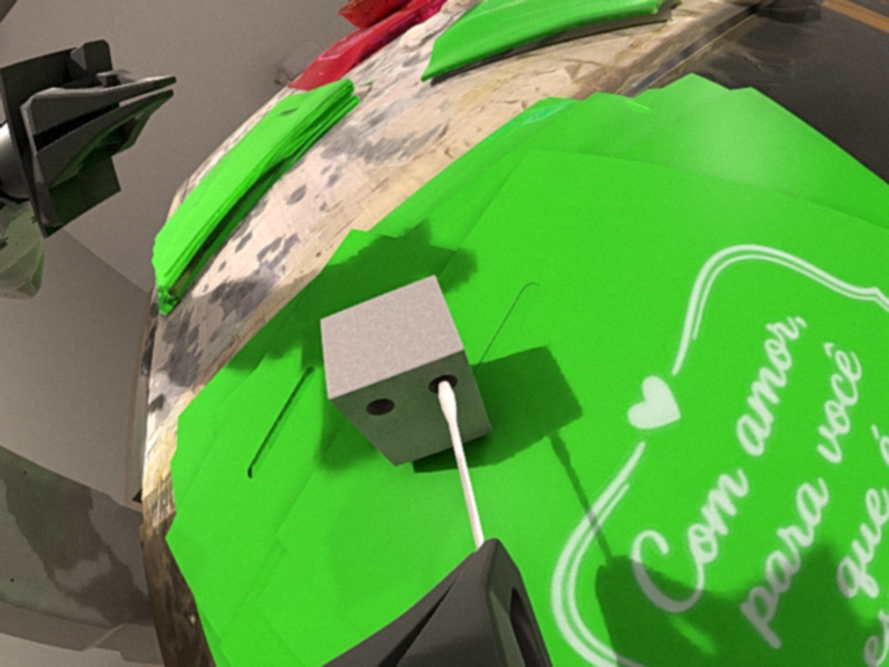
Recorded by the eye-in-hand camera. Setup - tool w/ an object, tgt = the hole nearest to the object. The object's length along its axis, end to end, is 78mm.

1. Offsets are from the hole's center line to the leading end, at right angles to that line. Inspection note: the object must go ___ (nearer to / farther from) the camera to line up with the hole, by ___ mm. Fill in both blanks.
Farther from, 3.9 mm

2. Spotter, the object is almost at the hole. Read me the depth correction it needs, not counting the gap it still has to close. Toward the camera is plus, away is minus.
-3.9 mm

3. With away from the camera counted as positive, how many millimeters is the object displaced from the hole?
-3.9 mm

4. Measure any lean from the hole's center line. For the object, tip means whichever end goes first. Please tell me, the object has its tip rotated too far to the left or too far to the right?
Too far to the right.

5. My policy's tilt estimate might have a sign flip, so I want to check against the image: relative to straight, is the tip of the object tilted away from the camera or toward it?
The tip is tilted away from the camera.

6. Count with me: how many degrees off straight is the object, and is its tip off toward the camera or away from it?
5 degrees, away from the camera.

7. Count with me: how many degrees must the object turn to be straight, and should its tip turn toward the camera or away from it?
5 degrees, toward the camera.
